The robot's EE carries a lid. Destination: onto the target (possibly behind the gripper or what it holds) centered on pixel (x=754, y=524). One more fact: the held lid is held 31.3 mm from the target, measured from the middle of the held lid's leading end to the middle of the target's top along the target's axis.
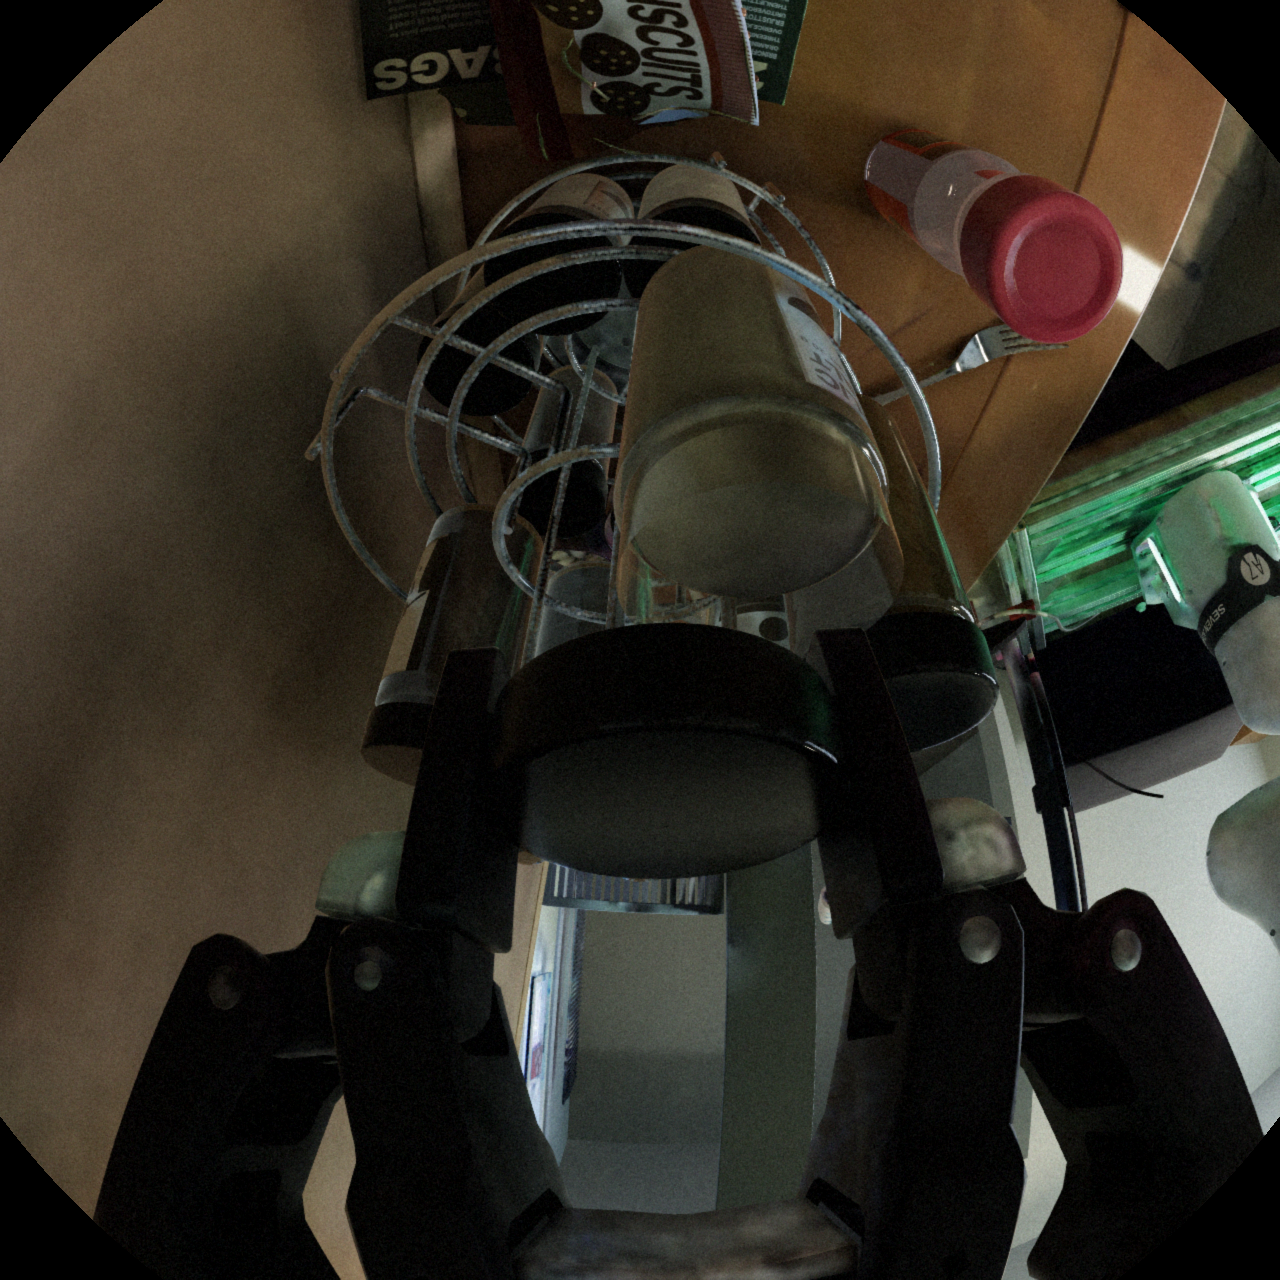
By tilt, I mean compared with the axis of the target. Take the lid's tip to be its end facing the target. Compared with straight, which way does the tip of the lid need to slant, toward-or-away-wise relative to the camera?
Toward the camera

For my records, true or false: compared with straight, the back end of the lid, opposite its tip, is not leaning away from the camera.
True

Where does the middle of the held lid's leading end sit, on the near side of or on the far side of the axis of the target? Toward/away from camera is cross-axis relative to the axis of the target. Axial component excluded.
Far side
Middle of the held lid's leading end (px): (664, 739)
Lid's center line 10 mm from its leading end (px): (665, 808)
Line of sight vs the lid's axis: 58°
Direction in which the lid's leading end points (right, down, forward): [0.00, -0.74, 0.67]
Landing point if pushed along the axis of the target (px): (668, 559)
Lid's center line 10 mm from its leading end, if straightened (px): (661, 812)
